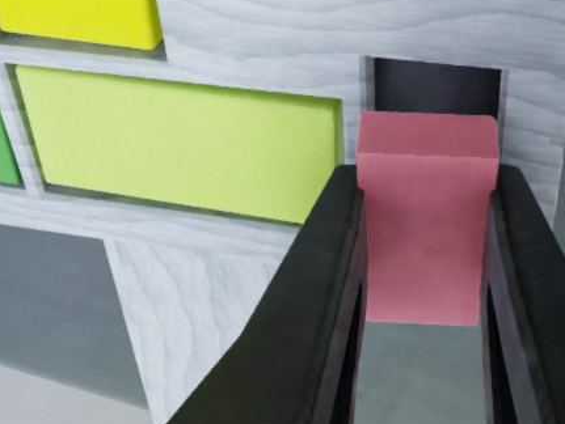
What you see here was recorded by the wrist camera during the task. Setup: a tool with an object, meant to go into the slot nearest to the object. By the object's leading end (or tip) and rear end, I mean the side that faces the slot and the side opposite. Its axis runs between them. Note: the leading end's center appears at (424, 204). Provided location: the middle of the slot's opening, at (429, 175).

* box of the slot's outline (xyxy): [361, 56, 506, 278]
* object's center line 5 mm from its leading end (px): (423, 234)
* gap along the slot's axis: 6.0 mm
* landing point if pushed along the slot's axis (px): (428, 175)
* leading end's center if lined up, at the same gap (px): (425, 205)
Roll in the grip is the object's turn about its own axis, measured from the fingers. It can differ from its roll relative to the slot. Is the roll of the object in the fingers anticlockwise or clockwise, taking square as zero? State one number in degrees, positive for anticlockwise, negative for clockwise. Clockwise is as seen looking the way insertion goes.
0
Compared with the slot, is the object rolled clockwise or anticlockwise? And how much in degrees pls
clockwise, 1 degree
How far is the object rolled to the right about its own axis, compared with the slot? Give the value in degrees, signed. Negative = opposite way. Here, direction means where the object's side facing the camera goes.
1
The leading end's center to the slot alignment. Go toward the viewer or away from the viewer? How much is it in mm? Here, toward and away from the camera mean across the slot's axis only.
away, 0.1 mm
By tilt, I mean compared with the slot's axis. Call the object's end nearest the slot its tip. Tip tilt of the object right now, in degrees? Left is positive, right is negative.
+7°
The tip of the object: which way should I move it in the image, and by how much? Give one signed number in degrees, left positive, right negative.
-7°
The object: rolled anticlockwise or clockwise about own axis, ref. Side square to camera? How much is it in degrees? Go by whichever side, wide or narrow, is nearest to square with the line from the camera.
clockwise, 1 degree
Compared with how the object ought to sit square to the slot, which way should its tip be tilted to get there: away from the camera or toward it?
Away from the camera
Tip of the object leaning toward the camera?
Yes
